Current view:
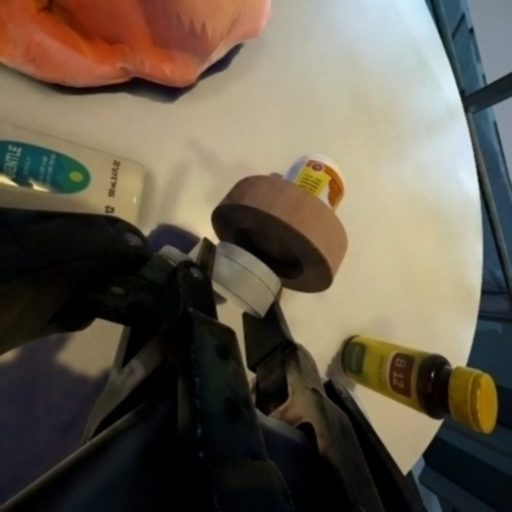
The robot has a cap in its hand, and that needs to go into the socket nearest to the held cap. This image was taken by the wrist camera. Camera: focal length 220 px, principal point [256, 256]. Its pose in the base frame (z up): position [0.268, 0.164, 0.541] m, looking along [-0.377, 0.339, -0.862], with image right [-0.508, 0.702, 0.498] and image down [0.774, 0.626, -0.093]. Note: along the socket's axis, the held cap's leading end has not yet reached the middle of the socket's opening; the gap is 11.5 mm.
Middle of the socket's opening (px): [266, 255]
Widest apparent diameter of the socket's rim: 82 px
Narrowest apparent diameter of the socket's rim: 33 px
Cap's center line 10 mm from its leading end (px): [237, 282]
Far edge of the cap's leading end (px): [244, 273]
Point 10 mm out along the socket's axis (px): [256, 270]
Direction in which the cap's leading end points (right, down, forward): [0.54, -0.78, 0.31]
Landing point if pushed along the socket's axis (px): [259, 248]
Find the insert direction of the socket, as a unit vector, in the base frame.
[-1.00, 0.00, 0.00]
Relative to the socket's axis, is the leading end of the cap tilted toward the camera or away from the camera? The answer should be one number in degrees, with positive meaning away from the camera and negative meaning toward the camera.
-4
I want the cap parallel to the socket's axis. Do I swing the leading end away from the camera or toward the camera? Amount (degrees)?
4° away
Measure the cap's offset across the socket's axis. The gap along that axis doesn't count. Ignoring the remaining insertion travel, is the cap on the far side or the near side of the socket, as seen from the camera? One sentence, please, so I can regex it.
It is on the near side.
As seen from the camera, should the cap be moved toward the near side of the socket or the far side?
far
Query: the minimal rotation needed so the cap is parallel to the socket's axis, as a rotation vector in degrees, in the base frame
[0, -4, 0]
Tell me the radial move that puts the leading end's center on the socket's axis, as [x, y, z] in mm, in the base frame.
[0.0, 5.6, -0.9]
